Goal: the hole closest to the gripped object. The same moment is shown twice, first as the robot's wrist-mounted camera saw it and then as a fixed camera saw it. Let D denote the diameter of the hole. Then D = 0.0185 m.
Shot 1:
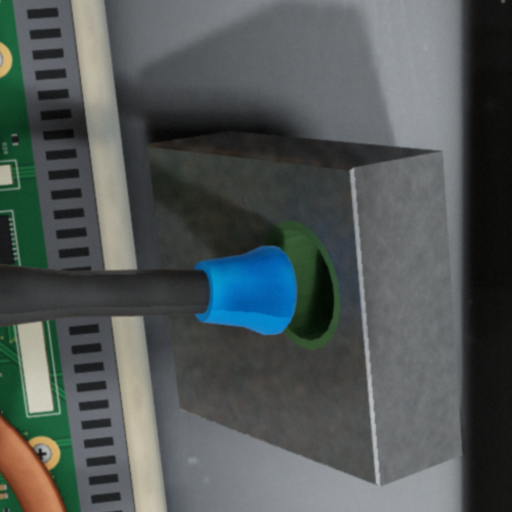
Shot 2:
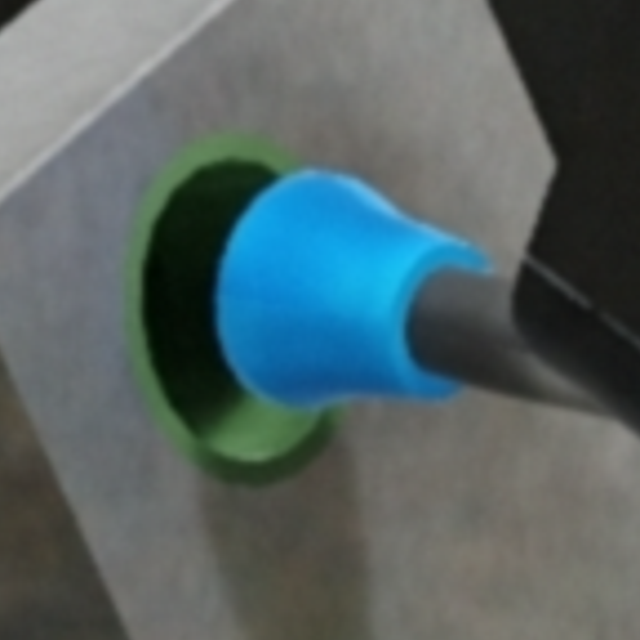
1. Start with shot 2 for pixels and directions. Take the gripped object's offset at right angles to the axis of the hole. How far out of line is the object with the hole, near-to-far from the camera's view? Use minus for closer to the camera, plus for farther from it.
-1 mm
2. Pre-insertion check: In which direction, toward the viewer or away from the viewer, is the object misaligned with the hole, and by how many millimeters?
Toward the viewer, 1 mm
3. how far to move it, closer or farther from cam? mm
farther, 1 mm
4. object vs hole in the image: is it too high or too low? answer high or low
high
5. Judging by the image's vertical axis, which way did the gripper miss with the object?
Up
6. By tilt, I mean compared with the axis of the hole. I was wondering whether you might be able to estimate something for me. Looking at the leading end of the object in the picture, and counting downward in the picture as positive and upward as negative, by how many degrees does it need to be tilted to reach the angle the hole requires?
+13°
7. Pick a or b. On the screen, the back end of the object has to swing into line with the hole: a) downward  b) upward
b
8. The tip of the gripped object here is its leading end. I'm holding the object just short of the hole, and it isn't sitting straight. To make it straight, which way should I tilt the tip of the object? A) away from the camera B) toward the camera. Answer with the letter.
B
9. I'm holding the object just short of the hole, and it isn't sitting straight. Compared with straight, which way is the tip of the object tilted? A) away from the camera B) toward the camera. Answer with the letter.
A
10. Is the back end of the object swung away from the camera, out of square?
No
